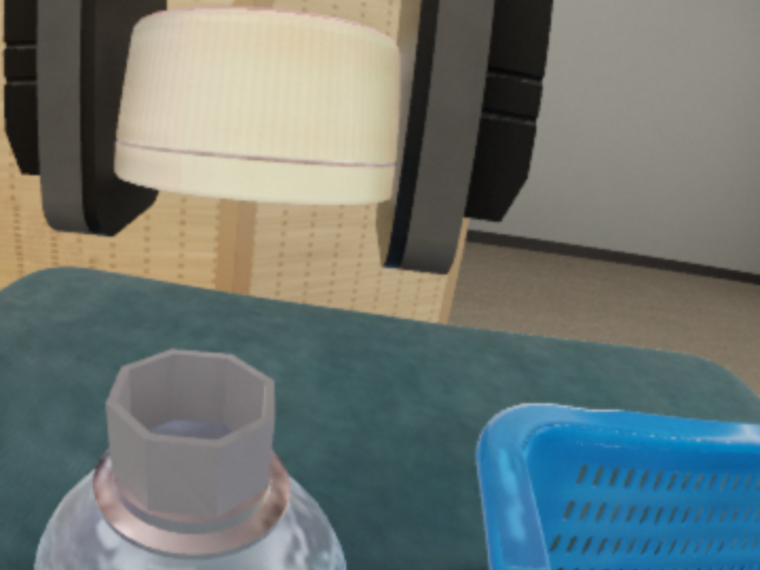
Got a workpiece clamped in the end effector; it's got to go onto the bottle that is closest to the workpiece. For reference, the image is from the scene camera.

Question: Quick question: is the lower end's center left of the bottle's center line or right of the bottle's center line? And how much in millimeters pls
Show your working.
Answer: Lower end at (254, 180), bottle at (193, 392)
Gap along the axis ≈ 33.4 mm
Pushed straight on, it lands at (236, 423)
Its miss has a component of 44.1 px right
Scale that way ≈ 7.1 px/mm
Offset = 44.1 / 7.1 = 6.2 mm
So: Right, 6.2 mm

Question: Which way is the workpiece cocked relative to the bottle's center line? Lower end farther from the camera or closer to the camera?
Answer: Closer

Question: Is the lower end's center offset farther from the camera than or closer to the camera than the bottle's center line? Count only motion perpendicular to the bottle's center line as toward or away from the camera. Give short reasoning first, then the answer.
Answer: Lower end at (254, 180), bottle at (193, 392)
Gap along the axis ≈ 33.4 mm
Pushed straight on, it lands at (236, 423)
Its miss has a component of 29.1 px closer to the camera
Scale that way ≈ 4.14 px/mm
Offset = 29.1 / 4.14 = 7.0 mm
So: Closer

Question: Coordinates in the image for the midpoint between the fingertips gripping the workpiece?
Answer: (257, 173)

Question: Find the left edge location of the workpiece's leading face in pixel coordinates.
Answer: (117, 171)

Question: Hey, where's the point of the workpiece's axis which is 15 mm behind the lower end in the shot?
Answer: (265, 46)

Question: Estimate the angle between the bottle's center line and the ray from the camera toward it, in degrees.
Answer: 55 degrees

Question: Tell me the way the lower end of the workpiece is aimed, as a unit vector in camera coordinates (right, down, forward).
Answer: [-0.08, 0.97, 0.24]
